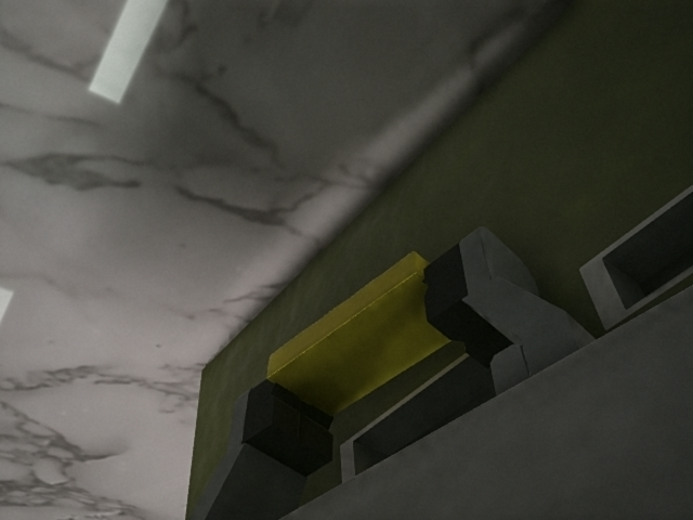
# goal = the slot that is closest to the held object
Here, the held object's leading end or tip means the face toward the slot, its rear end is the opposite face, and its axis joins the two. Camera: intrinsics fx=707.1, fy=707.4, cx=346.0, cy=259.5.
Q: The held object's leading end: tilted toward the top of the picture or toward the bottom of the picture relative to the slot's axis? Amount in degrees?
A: down, 8°
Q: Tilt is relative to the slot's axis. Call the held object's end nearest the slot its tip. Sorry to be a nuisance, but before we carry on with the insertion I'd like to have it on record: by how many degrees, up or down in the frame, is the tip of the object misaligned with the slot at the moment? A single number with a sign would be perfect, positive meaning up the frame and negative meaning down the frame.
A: -8°
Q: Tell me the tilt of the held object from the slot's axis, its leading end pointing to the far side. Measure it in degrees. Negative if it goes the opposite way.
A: +2
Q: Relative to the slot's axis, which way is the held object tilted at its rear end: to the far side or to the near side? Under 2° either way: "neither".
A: neither
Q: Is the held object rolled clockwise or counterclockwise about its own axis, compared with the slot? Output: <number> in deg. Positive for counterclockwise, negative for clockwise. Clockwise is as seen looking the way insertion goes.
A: +1
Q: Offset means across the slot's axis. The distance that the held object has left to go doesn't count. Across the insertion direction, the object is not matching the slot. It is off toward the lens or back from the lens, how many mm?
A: Back from the lens, 9 mm.
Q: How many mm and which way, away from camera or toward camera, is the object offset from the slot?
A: 9 mm away from the camera.
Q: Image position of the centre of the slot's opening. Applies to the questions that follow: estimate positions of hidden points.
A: (427, 414)
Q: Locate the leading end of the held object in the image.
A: (398, 362)
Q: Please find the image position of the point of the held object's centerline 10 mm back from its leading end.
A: (367, 339)
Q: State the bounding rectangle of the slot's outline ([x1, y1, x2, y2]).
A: [352, 327, 522, 492]
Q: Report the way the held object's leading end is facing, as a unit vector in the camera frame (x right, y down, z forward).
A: [0.70, 0.54, 0.46]
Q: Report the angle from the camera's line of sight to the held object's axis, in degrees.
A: 54°
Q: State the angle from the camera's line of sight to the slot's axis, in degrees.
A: 51°
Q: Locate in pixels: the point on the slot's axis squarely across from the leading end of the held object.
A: (406, 404)
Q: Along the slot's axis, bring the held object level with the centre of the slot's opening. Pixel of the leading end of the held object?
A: (419, 371)
